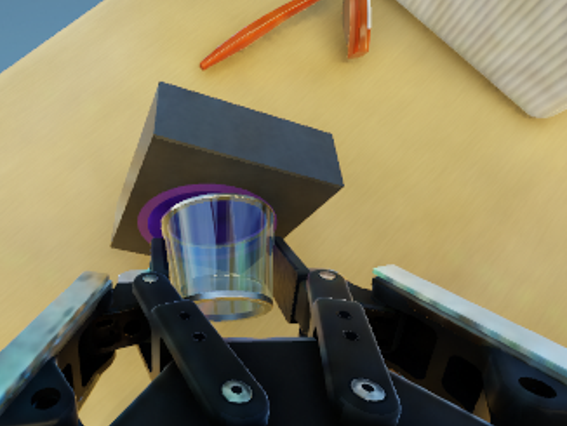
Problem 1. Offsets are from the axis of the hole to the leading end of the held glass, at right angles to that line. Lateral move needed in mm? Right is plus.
-5 mm
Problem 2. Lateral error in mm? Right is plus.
5 mm
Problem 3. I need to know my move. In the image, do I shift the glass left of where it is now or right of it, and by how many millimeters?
Left of it, 5 mm
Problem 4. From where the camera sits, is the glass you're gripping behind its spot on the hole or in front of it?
In front
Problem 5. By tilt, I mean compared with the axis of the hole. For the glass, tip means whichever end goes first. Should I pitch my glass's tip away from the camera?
Yes.
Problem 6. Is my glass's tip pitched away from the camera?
No.
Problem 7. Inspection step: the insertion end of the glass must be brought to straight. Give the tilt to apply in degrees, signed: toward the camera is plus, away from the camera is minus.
-6°
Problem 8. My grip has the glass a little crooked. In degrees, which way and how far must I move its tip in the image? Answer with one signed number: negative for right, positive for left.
-4°
